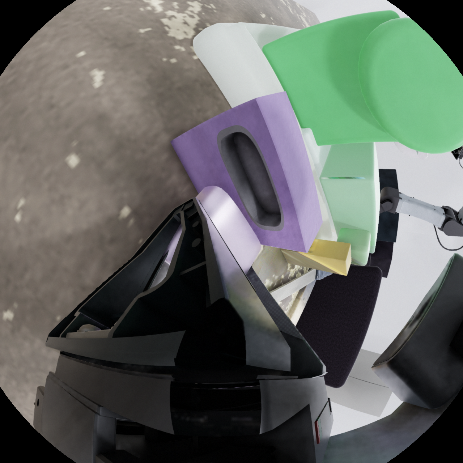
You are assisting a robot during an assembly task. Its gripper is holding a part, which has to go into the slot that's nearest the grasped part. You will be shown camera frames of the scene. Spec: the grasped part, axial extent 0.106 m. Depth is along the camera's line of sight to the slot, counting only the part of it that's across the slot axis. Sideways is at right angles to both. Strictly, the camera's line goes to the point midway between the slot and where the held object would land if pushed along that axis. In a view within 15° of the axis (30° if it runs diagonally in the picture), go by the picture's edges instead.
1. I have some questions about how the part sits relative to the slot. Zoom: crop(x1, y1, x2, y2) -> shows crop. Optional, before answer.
crop(140, 60, 380, 300)
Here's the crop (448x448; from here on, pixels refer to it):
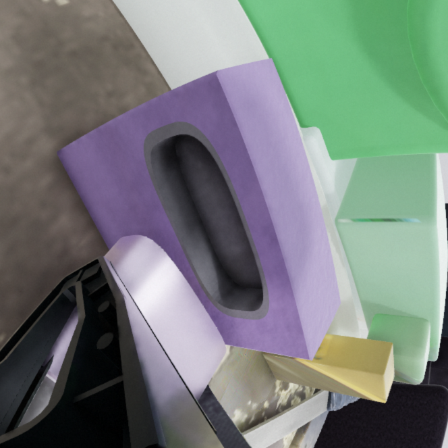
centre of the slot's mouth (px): (209, 231)
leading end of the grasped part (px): (179, 298)
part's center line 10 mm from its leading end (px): (162, 321)
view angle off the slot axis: 46 degrees
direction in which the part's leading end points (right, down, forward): [0.52, -0.75, 0.42]
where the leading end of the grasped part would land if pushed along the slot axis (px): (194, 281)
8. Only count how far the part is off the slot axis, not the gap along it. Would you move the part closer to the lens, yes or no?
Yes
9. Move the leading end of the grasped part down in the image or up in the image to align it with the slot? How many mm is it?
up, 7.8 mm
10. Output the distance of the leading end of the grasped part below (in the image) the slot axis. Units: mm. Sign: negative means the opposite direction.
7.8
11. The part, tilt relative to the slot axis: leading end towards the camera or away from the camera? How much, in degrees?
towards, 4 degrees
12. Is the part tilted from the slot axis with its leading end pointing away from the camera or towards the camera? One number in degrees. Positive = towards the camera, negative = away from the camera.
4
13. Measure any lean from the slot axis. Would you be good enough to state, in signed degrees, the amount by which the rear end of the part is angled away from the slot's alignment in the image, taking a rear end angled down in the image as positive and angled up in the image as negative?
+8°
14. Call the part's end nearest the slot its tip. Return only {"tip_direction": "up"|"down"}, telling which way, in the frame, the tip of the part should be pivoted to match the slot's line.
{"tip_direction": "down"}
